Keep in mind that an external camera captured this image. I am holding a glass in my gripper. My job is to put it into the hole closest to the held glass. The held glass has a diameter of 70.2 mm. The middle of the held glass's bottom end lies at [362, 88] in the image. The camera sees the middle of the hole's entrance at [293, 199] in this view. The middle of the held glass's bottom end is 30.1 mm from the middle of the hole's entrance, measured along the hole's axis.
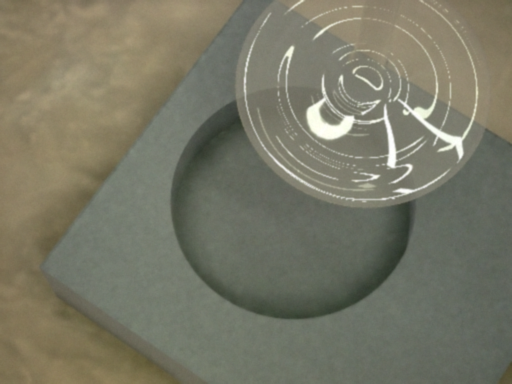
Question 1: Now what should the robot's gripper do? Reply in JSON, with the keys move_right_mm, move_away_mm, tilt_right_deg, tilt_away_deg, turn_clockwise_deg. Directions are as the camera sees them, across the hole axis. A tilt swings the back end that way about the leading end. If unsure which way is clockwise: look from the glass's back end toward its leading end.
{"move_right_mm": -15.8, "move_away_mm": -24.4, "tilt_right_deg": -1, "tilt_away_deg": 1, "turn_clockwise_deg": 0}
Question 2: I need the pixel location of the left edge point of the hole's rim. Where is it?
[171, 184]
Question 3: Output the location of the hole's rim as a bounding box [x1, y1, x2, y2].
[170, 86, 415, 319]
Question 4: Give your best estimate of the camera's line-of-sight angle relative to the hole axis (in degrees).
19 deg
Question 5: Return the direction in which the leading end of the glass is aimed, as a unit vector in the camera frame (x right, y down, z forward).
[-0.02, 0.31, 0.95]
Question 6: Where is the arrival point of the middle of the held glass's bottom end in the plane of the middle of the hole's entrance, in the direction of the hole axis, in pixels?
[355, 128]
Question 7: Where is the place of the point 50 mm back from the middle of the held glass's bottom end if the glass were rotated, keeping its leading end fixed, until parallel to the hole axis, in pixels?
[376, 5]
